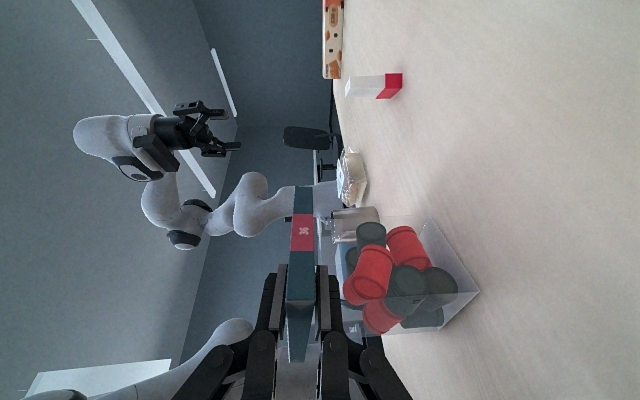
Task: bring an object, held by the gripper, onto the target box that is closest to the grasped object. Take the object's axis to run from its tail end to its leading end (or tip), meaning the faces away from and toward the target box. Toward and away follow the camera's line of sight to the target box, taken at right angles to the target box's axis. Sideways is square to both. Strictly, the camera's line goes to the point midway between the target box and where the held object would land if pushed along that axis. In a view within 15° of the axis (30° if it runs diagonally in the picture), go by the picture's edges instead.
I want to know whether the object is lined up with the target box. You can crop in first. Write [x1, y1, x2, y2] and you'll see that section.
[170, 100, 470, 400]
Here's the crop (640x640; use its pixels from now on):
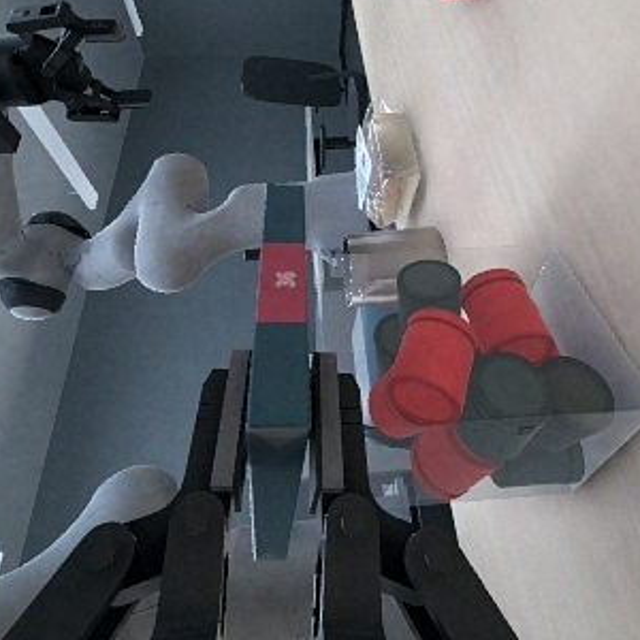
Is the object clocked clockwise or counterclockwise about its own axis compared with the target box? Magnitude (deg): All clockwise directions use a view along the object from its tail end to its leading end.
2° clockwise
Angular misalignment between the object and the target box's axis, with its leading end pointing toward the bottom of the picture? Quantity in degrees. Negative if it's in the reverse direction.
4
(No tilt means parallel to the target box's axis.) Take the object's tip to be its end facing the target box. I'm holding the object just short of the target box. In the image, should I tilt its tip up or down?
Up
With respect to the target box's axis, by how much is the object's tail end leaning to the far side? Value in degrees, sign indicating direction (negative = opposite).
-4
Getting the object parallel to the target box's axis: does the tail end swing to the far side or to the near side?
far side
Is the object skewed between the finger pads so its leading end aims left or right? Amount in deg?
88° right
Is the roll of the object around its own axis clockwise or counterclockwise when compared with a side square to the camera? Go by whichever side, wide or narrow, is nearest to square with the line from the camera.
counterclockwise
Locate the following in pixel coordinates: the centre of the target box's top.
(320, 382)
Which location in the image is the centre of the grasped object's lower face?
(295, 384)
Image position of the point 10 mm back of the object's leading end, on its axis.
(272, 384)
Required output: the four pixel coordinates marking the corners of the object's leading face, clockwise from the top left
(304, 184), (311, 425), (286, 560), (288, 369)
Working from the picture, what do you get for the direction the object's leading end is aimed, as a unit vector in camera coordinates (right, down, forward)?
[0.99, 0.04, 0.09]
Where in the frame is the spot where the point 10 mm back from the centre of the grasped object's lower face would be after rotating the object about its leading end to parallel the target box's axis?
(272, 386)
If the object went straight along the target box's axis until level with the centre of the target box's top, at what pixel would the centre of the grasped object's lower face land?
(321, 383)
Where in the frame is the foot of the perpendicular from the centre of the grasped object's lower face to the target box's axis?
(295, 383)
